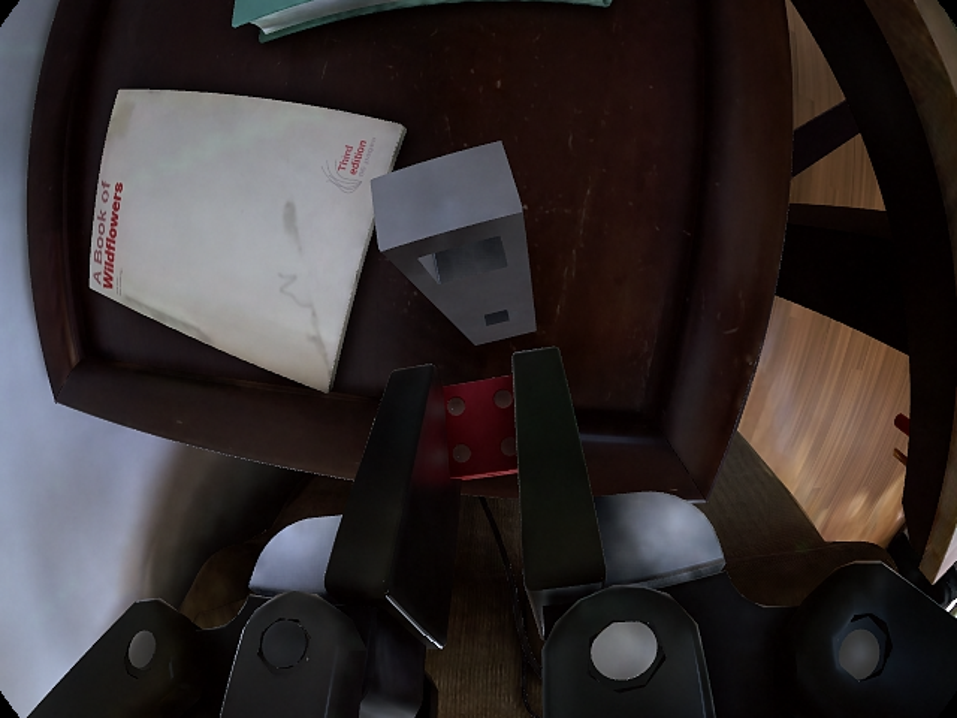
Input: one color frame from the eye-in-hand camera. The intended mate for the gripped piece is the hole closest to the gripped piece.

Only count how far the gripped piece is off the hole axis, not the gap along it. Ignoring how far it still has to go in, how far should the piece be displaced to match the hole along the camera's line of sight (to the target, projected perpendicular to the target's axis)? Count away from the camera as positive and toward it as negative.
+4 mm

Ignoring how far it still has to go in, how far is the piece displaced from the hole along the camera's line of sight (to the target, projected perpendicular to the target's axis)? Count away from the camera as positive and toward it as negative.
-4 mm

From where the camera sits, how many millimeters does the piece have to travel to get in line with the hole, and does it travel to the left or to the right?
2 mm, to the right

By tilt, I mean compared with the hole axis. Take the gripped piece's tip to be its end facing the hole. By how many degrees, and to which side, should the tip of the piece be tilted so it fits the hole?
4° to the left

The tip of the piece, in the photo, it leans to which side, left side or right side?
right

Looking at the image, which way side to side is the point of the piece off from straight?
Right

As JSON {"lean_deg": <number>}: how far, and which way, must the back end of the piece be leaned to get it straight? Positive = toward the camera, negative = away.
{"lean_deg": -9}
